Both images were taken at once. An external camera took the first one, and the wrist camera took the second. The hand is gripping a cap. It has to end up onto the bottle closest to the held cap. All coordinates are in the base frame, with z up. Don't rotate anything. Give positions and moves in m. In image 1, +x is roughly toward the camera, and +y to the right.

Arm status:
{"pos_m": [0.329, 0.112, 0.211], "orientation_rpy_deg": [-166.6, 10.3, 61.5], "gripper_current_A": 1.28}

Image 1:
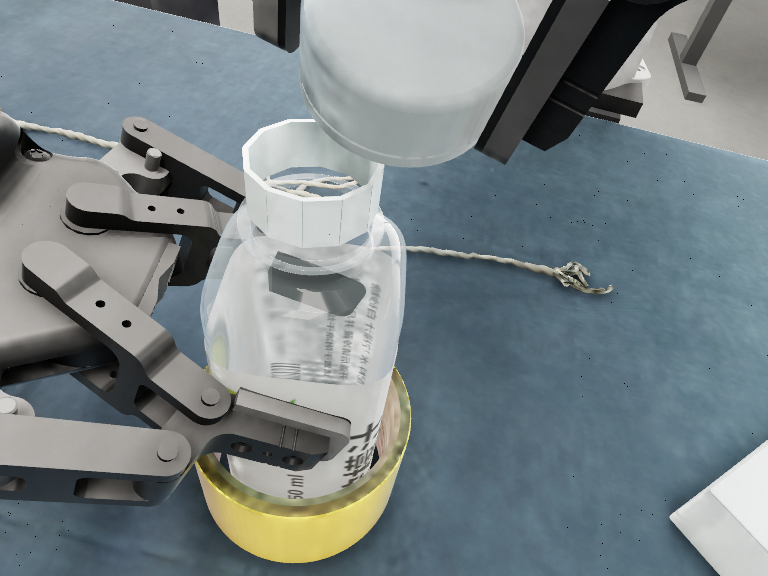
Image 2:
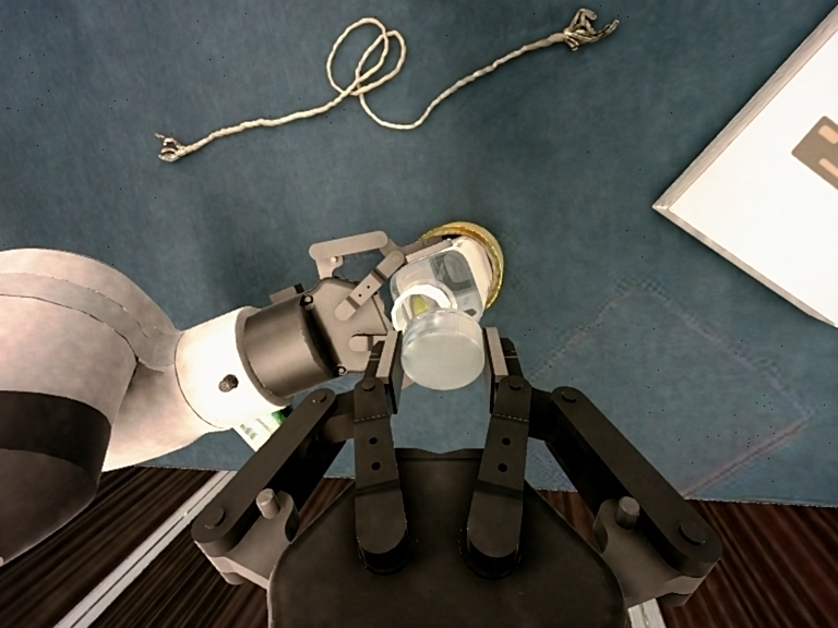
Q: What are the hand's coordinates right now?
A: [0.329, 0.112, 0.211]
